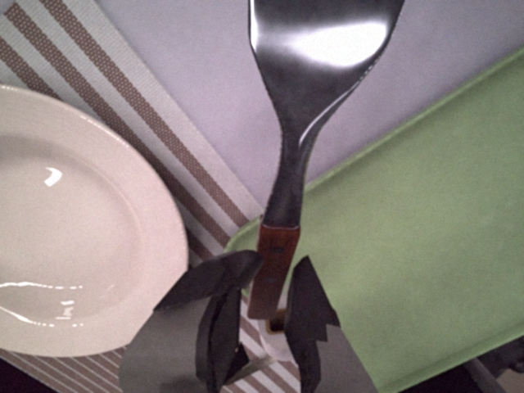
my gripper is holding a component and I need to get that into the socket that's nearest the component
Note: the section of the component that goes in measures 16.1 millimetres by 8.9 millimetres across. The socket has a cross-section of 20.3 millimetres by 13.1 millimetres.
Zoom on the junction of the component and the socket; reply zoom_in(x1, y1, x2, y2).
zoom_in(180, 230, 320, 370)
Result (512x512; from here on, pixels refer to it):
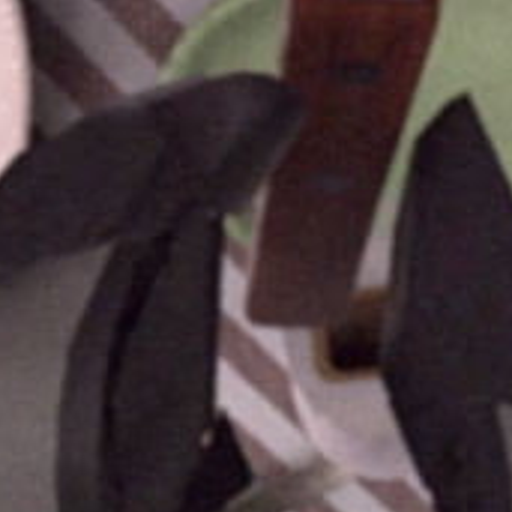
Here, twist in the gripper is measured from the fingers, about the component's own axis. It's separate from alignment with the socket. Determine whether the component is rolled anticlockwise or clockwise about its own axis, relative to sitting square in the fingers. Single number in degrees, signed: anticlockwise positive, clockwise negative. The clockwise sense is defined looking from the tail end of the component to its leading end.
+1.9
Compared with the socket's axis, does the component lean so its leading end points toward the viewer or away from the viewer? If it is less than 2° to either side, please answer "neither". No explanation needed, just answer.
away
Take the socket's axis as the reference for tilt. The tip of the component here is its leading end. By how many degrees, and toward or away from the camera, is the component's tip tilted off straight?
3.2 degrees, away from the camera.
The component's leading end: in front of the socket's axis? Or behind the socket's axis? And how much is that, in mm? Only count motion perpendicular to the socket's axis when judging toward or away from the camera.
in front, 4.3 mm
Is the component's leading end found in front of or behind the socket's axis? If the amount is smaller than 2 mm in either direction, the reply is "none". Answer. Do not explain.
in front
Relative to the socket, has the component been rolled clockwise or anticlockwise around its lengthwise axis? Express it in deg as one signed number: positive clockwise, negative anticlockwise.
+6.5
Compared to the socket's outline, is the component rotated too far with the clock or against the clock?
with
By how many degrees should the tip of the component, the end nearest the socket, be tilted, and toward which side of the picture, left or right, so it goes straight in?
7.3° to the right
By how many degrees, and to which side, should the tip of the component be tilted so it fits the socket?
7.3° to the right
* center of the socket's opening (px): [379, 330]
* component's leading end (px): [294, 303]
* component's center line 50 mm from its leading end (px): [320, 182]
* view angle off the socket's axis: 17.1°
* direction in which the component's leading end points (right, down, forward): [-0.07, 0.61, 0.79]
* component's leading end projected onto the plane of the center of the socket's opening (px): [306, 363]
